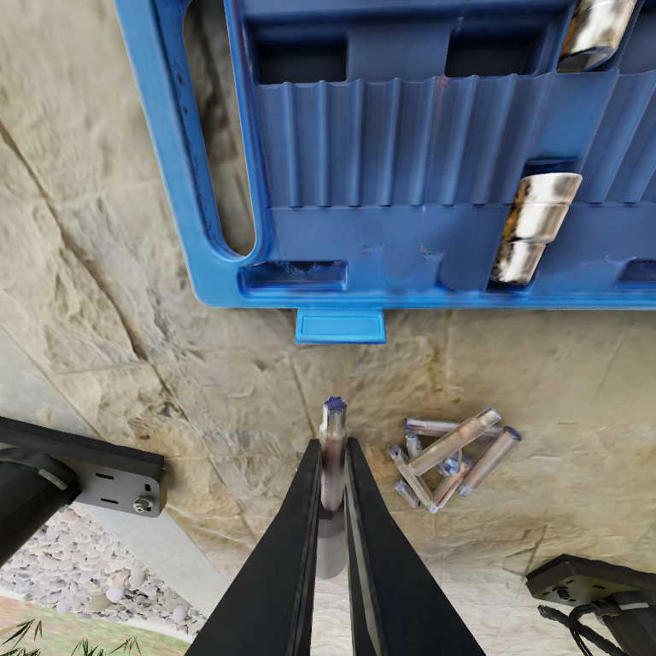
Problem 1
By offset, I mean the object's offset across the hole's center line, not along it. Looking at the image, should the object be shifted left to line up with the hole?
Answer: Yes
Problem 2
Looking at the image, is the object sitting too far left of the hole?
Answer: No
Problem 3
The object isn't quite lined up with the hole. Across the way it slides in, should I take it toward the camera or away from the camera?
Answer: toward
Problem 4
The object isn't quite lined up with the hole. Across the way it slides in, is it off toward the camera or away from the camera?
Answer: away
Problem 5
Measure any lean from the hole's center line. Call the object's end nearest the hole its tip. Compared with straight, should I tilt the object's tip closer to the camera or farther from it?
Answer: Closer to the camera.
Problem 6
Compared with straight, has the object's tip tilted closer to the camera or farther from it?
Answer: Farther from the camera.
